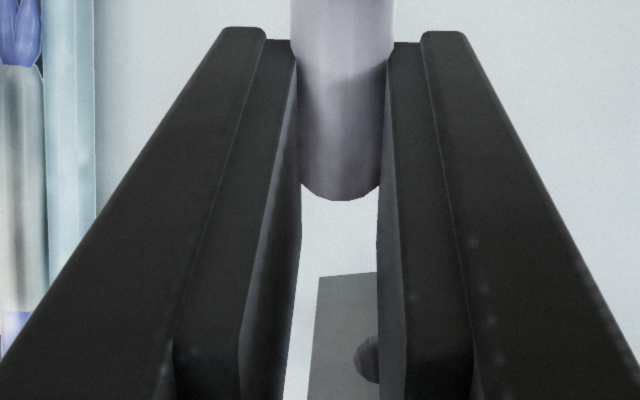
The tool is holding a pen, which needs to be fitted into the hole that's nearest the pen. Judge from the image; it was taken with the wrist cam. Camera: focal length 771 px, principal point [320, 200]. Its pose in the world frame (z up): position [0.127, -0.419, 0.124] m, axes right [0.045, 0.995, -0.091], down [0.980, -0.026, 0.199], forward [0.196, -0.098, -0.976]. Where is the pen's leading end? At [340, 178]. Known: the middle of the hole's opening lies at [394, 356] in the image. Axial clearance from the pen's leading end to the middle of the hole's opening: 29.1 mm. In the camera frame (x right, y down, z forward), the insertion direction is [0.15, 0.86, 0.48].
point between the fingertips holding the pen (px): [340, 147]
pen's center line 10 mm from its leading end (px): [341, 90]
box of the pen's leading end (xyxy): [296, 153, 385, 206]
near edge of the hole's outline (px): [399, 385]
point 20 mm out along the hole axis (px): [375, 219]
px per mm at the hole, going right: 8.1
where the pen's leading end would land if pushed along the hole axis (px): [375, 396]
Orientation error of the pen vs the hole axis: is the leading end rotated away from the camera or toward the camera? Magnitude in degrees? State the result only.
away, 9.7°
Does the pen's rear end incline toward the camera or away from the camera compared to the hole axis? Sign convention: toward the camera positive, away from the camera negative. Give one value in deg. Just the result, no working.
9.7
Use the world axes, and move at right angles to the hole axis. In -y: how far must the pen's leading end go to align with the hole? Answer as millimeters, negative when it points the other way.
-2
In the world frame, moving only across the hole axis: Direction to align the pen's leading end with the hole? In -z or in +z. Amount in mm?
-z, 6 mm
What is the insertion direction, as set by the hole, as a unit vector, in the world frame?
[0.95, 0.08, -0.31]
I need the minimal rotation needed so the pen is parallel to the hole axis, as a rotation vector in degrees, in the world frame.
[3, -9, 8]
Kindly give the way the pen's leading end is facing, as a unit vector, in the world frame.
[0.89, -0.07, -0.45]
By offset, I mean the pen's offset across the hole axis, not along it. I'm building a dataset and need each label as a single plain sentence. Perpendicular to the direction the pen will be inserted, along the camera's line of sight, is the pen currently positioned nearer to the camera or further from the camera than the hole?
It is positioned nearer to the camera.
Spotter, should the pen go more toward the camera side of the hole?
No
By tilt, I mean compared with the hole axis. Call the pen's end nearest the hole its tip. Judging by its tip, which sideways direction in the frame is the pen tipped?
Left
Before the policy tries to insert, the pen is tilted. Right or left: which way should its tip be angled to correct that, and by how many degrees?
Right, 7.9 degrees
